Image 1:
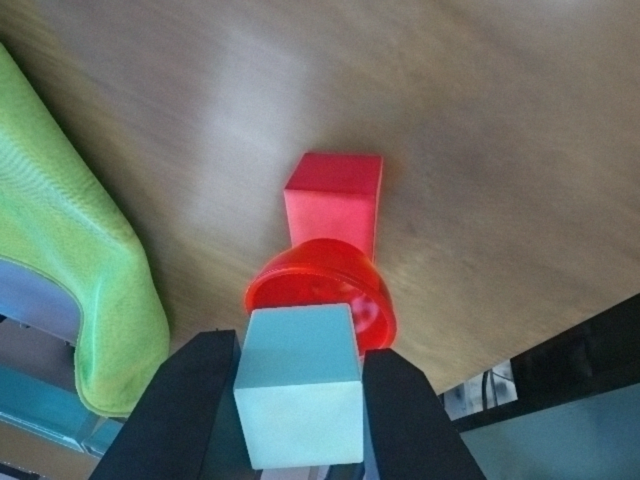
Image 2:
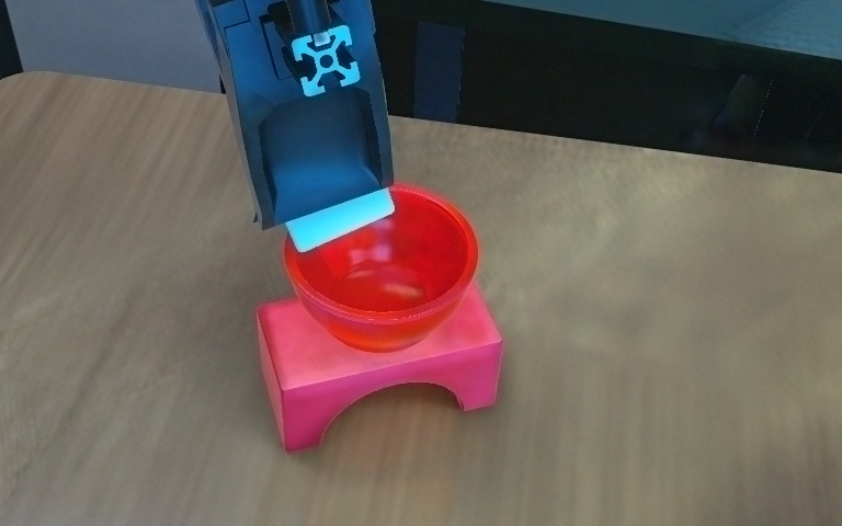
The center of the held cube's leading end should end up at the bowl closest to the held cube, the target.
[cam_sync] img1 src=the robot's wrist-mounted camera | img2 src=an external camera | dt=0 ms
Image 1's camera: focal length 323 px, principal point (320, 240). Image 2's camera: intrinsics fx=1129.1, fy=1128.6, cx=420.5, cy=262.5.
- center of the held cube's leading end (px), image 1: (305, 342)
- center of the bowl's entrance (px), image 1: (317, 322)
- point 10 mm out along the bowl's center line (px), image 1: (309, 351)
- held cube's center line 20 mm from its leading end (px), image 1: (303, 414)
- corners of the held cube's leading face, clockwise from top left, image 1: (252, 307), (349, 300), (351, 373), (265, 379)
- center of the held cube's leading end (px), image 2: (336, 211)
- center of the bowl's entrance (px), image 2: (381, 246)
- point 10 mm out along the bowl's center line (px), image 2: (382, 216)
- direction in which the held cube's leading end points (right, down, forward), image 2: [0.29, 0.77, 0.56]
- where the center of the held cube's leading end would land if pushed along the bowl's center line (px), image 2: (337, 252)
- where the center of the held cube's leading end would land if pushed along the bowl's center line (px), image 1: (317, 300)
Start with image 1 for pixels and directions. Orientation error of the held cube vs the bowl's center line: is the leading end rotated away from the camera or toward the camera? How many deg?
away, 19 degrees
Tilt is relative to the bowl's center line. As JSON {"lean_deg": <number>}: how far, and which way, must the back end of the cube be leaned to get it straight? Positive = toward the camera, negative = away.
{"lean_deg": -19}
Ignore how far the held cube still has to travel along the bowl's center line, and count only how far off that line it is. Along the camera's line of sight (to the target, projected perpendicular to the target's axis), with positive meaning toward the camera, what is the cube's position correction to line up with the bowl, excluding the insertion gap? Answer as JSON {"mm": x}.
{"mm": -10.8}
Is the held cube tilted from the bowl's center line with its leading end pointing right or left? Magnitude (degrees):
left, 11 degrees
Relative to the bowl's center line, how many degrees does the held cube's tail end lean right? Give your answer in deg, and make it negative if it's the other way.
11
